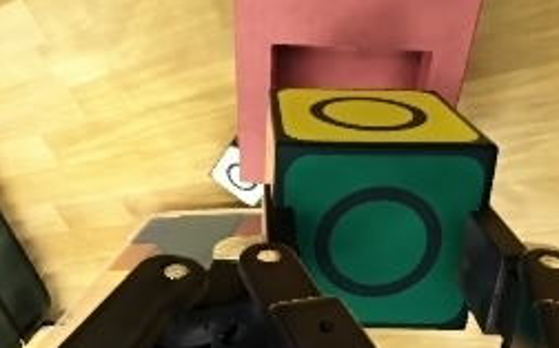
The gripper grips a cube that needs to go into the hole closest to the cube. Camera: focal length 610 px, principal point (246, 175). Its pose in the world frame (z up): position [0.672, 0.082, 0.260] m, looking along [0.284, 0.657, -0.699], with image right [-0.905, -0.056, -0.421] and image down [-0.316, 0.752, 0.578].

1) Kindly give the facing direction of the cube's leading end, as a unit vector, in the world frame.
[0.37, 0.33, -0.87]
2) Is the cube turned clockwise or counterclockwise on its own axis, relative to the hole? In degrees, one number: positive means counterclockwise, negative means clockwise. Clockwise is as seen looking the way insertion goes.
-1
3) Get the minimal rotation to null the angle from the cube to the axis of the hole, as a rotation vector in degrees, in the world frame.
[-18, 6, -6]
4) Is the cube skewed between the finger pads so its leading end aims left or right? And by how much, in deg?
0 degrees
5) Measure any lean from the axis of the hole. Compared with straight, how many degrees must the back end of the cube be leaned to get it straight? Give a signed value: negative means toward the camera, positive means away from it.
+18°
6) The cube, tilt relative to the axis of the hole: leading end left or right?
left
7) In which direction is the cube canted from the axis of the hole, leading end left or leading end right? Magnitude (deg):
8 degrees left
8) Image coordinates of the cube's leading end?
(346, 165)
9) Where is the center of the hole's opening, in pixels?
(344, 113)
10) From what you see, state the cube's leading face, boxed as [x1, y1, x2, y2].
[263, 86, 436, 237]
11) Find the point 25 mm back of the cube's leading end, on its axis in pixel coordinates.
(358, 196)
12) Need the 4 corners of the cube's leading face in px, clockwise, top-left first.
(267, 86), (436, 89), (416, 237), (263, 235)
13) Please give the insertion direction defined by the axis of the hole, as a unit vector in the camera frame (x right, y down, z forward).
[0.13, -0.65, 0.75]
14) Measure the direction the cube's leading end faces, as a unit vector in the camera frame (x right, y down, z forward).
[0.01, -0.37, 0.93]
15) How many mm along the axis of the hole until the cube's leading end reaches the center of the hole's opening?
28.9 mm
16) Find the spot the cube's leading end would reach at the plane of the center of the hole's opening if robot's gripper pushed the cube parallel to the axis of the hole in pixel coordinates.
(346, 116)
